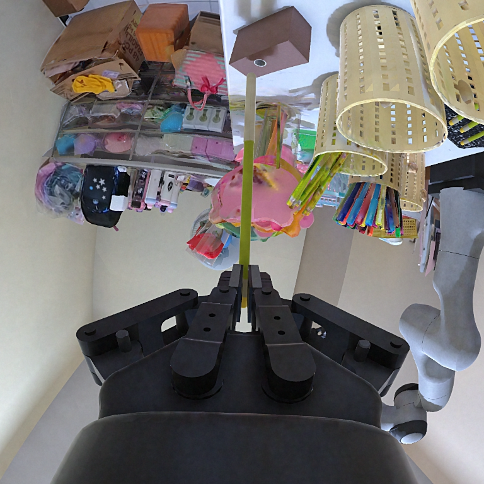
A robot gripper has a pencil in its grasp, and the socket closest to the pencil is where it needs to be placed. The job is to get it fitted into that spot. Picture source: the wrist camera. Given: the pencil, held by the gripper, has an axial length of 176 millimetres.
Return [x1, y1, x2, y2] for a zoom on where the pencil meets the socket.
[200, 20, 300, 120]
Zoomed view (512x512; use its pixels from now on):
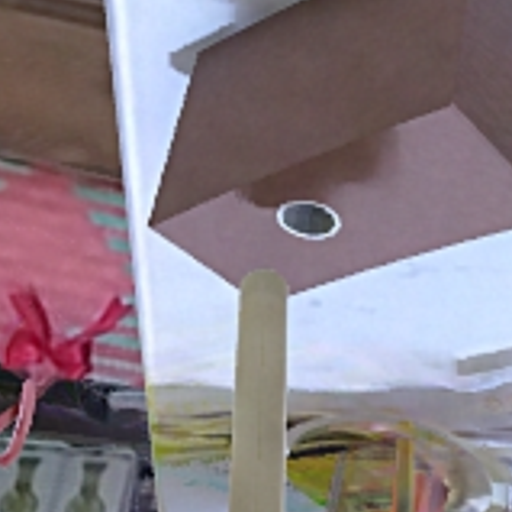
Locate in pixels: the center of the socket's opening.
(308, 219)
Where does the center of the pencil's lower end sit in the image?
(264, 279)
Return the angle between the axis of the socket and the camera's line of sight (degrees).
51.2°
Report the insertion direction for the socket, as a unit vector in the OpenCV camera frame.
[0.18, -0.98, -0.08]
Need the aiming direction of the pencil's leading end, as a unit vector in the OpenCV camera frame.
[0.04, -1.00, 0.00]
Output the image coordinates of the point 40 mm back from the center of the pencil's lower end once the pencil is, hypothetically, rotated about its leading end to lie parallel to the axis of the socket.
(218, 491)
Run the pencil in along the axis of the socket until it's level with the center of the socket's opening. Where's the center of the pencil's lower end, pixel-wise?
(283, 194)
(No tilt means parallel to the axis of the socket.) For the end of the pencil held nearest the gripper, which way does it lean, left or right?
right
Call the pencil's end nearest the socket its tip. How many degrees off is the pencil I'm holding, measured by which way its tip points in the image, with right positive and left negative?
-7.5°
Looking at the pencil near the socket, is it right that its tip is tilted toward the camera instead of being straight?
No
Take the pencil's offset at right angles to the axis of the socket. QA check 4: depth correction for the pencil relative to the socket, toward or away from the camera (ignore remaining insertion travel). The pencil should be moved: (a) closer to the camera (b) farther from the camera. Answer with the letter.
b
